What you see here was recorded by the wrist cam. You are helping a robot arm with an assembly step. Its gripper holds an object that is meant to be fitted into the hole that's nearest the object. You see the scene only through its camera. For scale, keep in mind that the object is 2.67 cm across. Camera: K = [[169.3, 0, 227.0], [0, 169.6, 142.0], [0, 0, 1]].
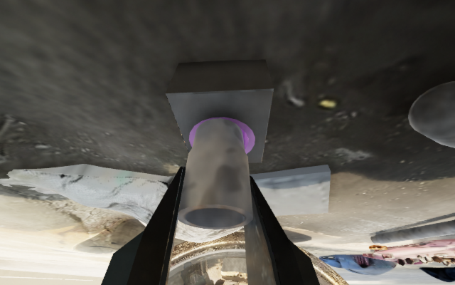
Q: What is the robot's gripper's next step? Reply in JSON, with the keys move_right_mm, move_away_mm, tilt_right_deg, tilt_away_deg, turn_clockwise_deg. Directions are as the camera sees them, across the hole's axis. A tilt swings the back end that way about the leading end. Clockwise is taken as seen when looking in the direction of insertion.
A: {"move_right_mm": 1.7, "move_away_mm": 12.3, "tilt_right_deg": -1, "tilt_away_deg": 1, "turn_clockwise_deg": 0}
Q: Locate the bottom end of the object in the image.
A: (219, 136)
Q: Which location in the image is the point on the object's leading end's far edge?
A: (218, 151)
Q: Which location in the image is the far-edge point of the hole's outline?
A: (221, 157)
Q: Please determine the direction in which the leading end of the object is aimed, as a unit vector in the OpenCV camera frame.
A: [0.01, -0.75, 0.66]
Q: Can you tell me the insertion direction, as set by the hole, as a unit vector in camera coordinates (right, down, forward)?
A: [0.02, -0.76, 0.65]
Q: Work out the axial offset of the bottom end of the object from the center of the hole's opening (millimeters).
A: 6.8
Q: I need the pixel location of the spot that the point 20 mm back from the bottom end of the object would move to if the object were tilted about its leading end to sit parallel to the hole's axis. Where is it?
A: (217, 170)
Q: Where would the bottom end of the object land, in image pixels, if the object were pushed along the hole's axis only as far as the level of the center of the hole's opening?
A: (219, 127)
